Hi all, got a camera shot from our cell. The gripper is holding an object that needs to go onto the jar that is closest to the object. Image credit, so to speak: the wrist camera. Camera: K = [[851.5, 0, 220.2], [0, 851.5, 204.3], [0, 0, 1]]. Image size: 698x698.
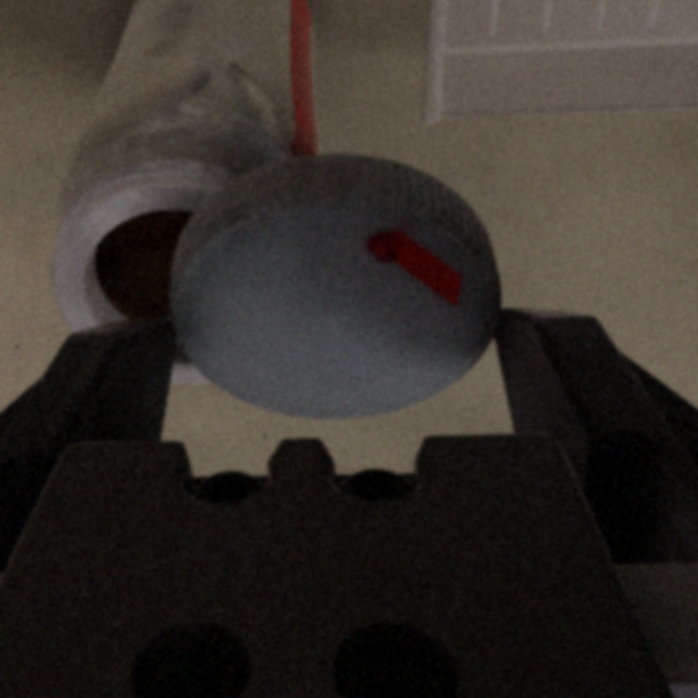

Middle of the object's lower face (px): (330, 280)
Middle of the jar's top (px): (177, 295)
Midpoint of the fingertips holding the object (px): (334, 314)
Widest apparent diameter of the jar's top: 255 px
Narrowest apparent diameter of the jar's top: 197 px
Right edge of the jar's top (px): (307, 303)
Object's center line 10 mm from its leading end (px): (332, 326)
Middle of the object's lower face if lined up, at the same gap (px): (175, 308)
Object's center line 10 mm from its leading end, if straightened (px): (333, 322)
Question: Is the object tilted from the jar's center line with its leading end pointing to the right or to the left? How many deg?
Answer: 0 degrees
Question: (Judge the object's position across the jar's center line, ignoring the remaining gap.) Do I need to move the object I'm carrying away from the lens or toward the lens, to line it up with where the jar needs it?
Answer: I need to move it away from the lens.
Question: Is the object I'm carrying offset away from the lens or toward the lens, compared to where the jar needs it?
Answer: It's offset toward the lens.
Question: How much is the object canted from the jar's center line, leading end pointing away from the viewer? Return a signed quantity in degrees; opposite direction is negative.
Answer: -5
